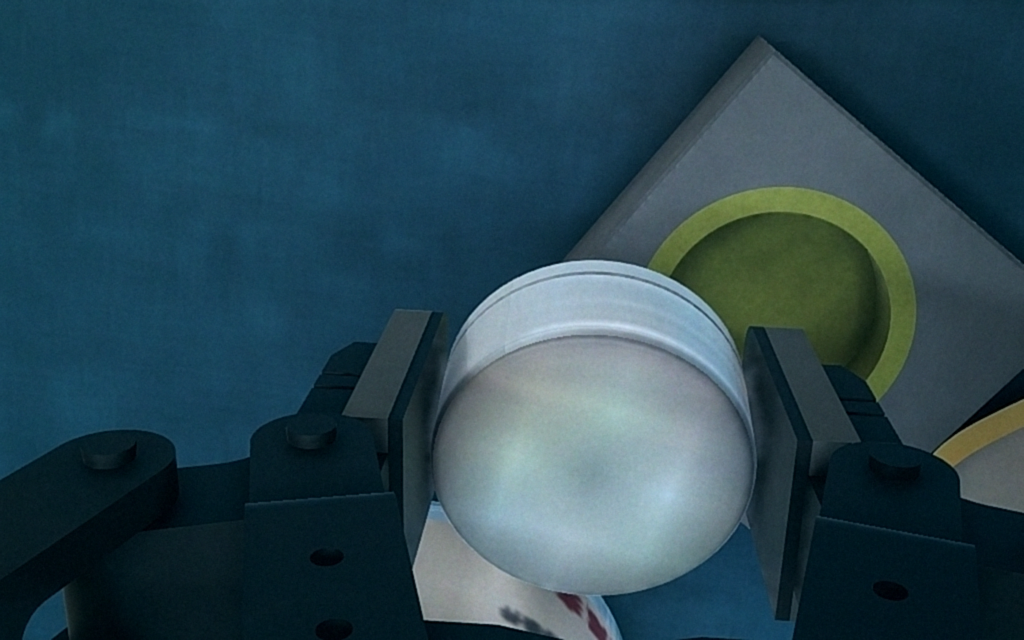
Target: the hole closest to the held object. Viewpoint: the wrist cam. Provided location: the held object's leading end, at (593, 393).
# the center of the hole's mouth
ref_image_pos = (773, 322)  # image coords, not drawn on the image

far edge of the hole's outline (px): (791, 423)
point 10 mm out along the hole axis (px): (781, 343)
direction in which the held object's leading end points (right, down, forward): [0.07, -0.48, 0.87]
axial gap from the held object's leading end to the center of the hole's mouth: 53.6 mm
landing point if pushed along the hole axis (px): (595, 270)
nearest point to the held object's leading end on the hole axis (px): (828, 461)
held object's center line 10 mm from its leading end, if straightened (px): (592, 426)
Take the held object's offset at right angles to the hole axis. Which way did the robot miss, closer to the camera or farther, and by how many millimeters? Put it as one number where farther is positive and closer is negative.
-16.7 mm
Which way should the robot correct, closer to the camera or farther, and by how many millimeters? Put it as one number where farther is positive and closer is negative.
+16.7 mm
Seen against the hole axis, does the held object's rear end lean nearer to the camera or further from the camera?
further
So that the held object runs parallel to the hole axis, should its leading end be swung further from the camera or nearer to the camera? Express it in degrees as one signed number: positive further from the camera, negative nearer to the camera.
8
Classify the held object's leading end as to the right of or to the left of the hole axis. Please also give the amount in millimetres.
29.4 mm left
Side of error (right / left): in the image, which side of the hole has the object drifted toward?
Left
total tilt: 8°
